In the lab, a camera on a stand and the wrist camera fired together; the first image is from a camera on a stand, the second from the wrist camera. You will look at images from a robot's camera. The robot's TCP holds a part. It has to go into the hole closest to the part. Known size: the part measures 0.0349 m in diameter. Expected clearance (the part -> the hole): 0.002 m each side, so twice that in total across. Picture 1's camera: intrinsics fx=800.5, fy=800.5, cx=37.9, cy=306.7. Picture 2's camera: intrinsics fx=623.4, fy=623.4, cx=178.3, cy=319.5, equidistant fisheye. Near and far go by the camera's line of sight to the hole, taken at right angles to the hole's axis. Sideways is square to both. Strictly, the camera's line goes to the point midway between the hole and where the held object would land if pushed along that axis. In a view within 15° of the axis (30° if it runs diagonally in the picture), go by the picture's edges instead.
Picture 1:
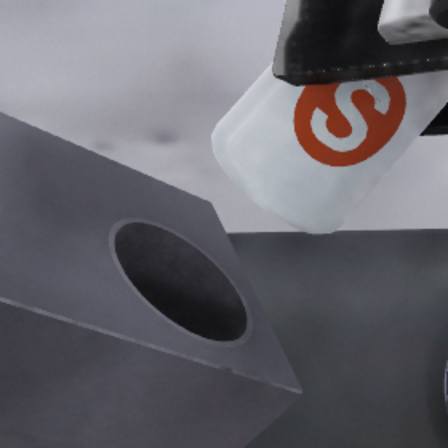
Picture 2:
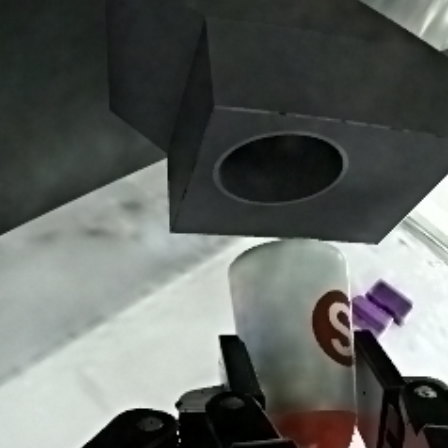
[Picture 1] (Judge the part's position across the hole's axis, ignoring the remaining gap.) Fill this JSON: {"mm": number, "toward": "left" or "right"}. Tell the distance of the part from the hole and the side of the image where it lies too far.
{"mm": 1, "toward": "right"}
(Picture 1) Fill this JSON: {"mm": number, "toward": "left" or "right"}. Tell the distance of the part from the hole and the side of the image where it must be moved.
{"mm": 1, "toward": "left"}
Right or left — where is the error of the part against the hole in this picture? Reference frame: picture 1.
Right
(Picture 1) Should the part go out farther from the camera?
No
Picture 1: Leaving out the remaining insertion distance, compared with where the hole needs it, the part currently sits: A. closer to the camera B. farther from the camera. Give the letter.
B
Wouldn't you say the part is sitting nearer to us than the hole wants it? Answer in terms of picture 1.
No
